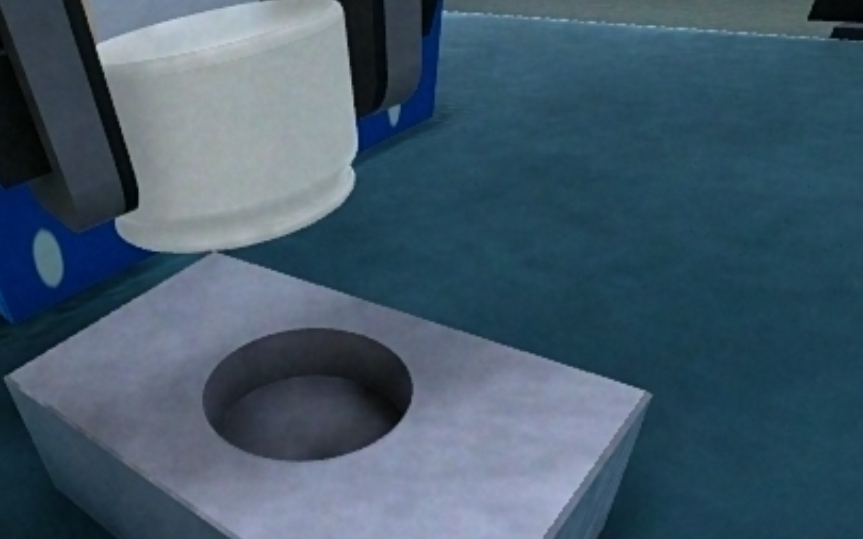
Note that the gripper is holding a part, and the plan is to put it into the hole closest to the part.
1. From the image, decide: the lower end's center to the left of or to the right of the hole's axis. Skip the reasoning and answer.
left

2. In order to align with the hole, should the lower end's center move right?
yes

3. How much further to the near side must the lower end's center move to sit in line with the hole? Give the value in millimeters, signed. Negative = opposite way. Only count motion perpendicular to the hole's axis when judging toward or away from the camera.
-2.2

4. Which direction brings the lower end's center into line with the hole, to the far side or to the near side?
far side

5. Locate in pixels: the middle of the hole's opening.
[304, 386]

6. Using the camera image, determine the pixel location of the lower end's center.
[232, 199]

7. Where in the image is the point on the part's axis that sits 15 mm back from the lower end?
[208, 67]

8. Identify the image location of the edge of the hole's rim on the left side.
[202, 398]

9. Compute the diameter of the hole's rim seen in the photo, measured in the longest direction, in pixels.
211 px

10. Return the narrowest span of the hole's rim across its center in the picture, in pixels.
132 px

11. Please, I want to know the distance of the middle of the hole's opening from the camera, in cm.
10.1 cm

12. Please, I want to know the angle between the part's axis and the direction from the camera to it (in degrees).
70.1°

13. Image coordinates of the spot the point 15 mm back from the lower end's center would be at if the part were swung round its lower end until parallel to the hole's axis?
[213, 67]

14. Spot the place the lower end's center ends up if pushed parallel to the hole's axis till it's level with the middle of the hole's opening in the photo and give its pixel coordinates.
[262, 400]
